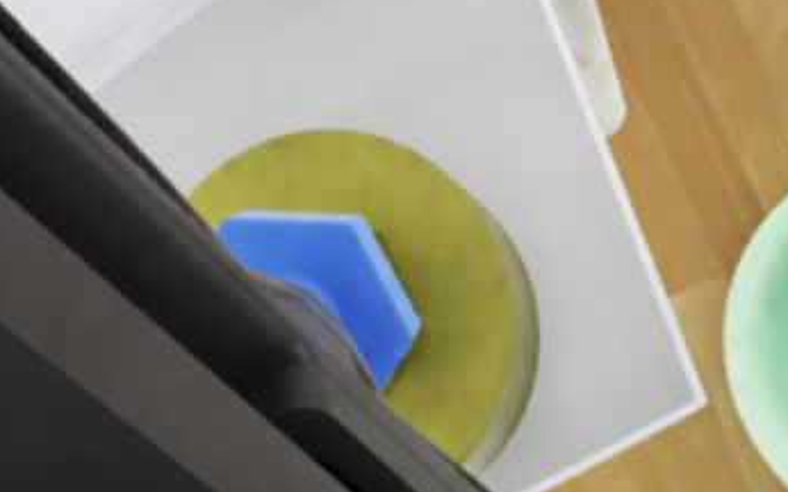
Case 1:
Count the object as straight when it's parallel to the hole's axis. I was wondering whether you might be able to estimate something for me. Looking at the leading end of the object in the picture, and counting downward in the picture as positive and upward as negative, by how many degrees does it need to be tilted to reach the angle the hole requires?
+14.5°
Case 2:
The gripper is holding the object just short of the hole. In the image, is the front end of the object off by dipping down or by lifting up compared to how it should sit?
up
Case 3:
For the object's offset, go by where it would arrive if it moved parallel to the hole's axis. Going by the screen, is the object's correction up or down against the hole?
The correction is down on the screen.
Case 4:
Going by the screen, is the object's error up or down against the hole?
The error is up on the screen.
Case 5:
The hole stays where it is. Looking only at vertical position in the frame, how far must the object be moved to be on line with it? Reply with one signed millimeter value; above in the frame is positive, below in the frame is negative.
-1.4 mm
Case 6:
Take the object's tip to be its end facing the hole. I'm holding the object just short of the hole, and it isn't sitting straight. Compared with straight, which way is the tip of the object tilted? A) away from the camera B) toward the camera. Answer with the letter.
A
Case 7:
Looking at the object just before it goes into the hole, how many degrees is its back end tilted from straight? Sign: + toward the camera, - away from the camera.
+12.8°
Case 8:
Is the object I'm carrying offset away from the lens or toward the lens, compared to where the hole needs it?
It's offset toward the lens.
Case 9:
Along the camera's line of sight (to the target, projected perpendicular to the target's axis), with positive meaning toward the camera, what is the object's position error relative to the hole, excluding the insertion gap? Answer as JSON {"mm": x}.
{"mm": 5.9}
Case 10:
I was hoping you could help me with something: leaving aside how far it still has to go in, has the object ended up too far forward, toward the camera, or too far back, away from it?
forward
